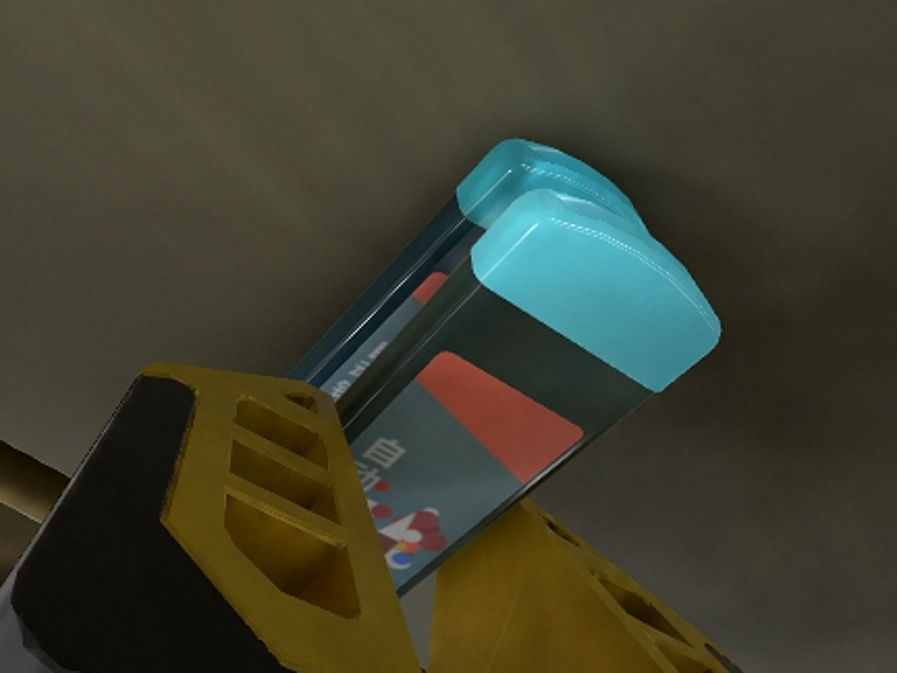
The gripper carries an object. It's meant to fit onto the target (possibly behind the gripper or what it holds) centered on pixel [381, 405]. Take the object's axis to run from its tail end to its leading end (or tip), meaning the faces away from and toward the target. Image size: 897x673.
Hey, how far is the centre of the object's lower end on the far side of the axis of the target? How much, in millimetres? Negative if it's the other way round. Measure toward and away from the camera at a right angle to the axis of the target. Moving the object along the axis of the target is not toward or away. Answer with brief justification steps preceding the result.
Leading end at [382, 473], target at [381, 405]
Gap along the axis ≈ 16.2 mm
Pushed straight on, it lands at [380, 391]
Its miss has a component of 13.5 px towards the camera
Scale that way ≈ 3.45 px/mm
Offset = 13.5 / 3.45 = 3.9 mm
Answer: -3.9

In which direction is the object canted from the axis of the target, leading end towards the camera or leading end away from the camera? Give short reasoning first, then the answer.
Leading end at [382, 473]
10 mm back along its center line: [379, 529]
If it were straight, that would be at [384, 535]
The difference has a component of 5.1 px towards the camera
At about 3.41 px/mm, that's 5.1 / 3.41 = 1.5 mm
Its tail end leans asin(1.5 / 10) = 9° that way, so its leading end points away from the camera
Answer: Away

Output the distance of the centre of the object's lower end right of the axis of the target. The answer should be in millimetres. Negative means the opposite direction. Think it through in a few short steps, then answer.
Leading end at [382, 473], target at [381, 405]
Gap along the axis ≈ 16.2 mm
Pushed straight on, it lands at [380, 391]
Its miss has a component of 1.2 px left
Scale that way ≈ 5.46 px/mm
Offset = 1.2 / 5.46 = 0.2 mm
Answer: -0.2

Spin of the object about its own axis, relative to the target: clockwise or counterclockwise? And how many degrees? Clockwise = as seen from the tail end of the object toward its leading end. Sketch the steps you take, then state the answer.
Across its leading end, its midline runs from [300, 431] to [458, 512]
Matched to the target, that would run from [301, 431] to [457, 513]
So it's rolled about 0°
Answer: 0°

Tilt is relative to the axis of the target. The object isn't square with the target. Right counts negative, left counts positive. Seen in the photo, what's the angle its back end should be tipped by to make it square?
-4°

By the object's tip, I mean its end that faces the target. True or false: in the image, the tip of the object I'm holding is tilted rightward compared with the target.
True

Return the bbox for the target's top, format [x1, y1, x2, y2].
[192, 167, 651, 549]

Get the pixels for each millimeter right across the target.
5.4

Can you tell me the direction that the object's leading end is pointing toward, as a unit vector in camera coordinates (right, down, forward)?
[0.04, -0.48, 0.88]

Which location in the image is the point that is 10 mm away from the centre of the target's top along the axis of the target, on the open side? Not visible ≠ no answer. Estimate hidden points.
[383, 453]
